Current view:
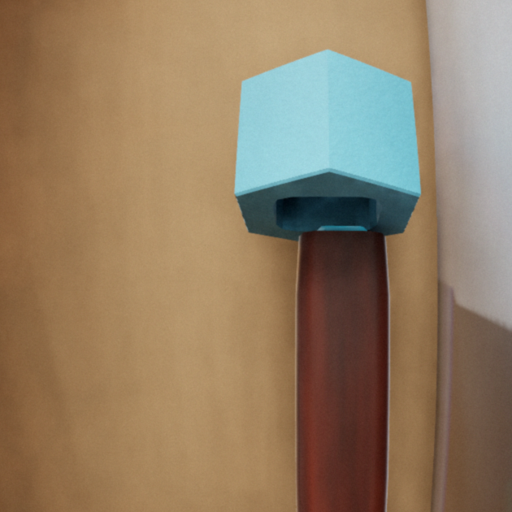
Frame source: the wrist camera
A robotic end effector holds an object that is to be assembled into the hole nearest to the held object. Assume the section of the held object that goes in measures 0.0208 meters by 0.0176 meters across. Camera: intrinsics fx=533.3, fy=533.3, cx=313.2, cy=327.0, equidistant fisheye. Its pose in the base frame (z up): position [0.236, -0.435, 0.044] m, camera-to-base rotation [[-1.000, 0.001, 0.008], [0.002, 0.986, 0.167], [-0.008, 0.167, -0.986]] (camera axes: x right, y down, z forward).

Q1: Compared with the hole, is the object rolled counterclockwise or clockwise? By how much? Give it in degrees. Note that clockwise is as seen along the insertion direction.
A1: 1° counterclockwise
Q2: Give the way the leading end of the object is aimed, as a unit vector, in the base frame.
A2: [-0.01, -0.94, -0.34]
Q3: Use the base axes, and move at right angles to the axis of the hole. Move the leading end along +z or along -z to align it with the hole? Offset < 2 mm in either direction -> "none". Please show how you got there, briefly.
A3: Move right ≈ -3.4 mm, along [-1.00, -0.01, 0.03]
Move to the far side ≈ -7.8 mm, along [-0.03, 0.34, -0.94]
z: -3.4 × 0.03 + -7.8 × -0.94 = 7.2 mm
=> +z
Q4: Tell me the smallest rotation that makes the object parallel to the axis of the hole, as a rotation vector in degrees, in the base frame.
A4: [0, 0, 1]
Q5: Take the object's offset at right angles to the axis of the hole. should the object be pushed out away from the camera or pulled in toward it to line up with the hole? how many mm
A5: pulled in toward the camera, 7.8 mm
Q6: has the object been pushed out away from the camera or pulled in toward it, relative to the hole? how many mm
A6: pushed out away from the camera, 7.8 mm
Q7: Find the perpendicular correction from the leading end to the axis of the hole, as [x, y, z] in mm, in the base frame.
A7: [3.6, -2.6, 7.3]
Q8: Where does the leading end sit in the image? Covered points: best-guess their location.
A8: (341, 231)
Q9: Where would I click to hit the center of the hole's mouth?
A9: (327, 215)
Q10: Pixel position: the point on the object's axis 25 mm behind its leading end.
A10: (342, 334)
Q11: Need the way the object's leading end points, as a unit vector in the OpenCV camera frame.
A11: [0.01, -0.98, 0.18]
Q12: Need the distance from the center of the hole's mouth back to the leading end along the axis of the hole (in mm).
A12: 1.0
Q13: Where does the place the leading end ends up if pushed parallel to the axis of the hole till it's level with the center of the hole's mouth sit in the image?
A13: (341, 227)
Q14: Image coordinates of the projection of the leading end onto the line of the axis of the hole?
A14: (327, 219)
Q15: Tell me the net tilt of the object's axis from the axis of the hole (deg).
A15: 1
